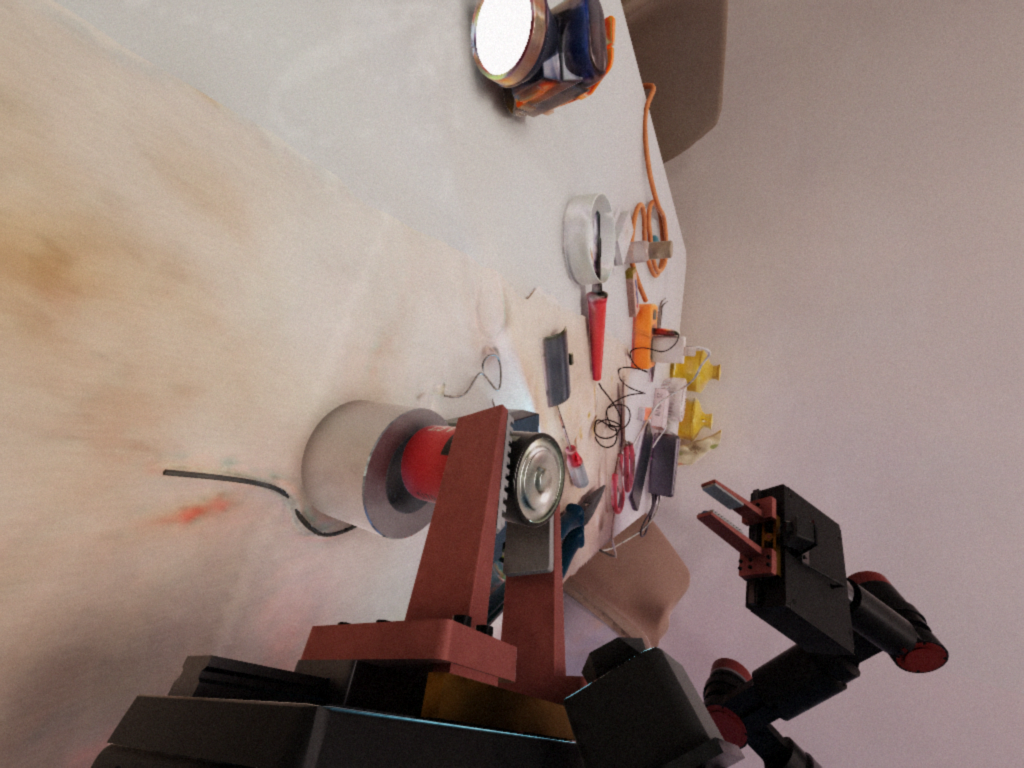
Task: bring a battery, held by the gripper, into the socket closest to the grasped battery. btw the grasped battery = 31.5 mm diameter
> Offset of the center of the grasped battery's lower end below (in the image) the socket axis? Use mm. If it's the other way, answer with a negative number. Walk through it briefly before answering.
Leading end at x=430, y=462, socket at x=416, y=472
Gap along the axis ≈ 4.7 mm
Pushed straight in, it lands at x=422, y=460
Its miss has a component of 13.5 px up in the image
Scale that way ≈ 2.39 px/mm
Offset = 13.5 / 2.39 = 5.6 mm
So: -5.6
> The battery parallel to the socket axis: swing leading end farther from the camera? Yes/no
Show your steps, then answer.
Leading end at x=430, y=462
50 mm back along its center line: x=524, y=476
If it were straight, that would be at x=534, y=486
The difference has a component of 9.9 px closer to the camera
At about 1.2 px/mm, that's 9.9 / 1.2 = 8.2 mm
Its tail end leans asin(8.2 / 50) = 9° that way, so its leading end points farther from the camera
So: no
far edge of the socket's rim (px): x=440, y=477
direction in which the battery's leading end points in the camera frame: [-0.79, 0.02, 0.62]
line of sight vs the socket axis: 49°
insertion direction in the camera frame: [-0.86, -0.08, 0.50]
